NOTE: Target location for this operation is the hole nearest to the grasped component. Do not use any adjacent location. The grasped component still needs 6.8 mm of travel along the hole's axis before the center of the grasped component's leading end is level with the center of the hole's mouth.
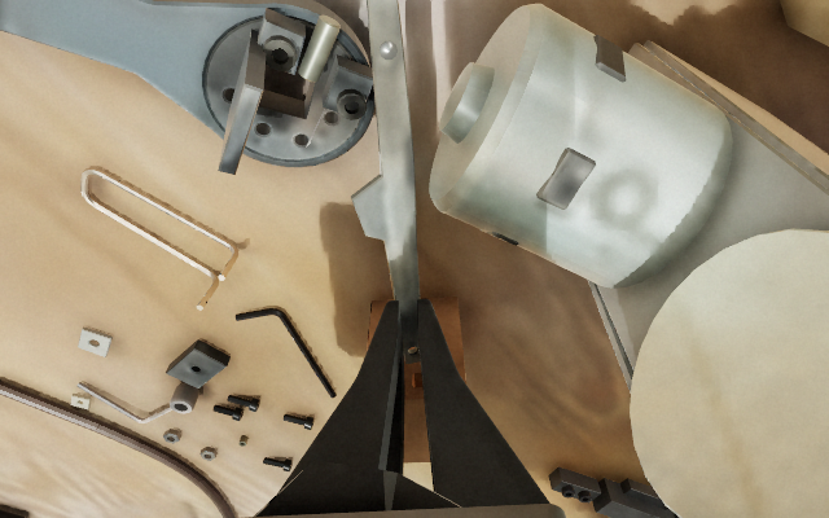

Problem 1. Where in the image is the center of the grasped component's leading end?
(414, 360)
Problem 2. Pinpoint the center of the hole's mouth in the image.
(429, 379)
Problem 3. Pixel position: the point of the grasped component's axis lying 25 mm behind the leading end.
(407, 295)
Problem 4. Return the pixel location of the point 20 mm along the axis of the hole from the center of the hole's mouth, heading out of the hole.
(426, 329)
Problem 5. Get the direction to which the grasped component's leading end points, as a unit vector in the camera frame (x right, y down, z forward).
[0.07, 0.82, 0.57]
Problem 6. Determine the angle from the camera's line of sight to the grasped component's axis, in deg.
45
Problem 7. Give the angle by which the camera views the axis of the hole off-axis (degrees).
43
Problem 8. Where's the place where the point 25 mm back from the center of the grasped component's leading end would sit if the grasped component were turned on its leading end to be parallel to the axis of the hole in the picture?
(409, 294)
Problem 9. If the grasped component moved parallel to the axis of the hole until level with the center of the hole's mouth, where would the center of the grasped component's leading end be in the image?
(415, 376)
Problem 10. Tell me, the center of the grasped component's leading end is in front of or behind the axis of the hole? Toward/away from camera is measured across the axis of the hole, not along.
Behind
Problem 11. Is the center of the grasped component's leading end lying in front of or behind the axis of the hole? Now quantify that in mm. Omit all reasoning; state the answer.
1.6 mm behind
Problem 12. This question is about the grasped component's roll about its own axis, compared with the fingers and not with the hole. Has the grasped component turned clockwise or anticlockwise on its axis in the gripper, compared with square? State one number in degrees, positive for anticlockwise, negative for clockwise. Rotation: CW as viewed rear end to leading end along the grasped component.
14
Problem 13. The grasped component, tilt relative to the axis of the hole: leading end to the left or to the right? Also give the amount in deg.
1 deg right
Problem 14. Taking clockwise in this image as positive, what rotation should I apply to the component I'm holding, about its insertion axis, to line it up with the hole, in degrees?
+15°
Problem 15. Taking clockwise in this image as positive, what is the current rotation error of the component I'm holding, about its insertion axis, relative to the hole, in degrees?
-15°
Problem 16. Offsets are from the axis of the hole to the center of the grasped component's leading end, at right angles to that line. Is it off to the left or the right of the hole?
left
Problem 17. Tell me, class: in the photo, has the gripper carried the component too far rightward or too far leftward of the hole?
It has carried it too far leftward.
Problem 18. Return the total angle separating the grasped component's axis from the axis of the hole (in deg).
1
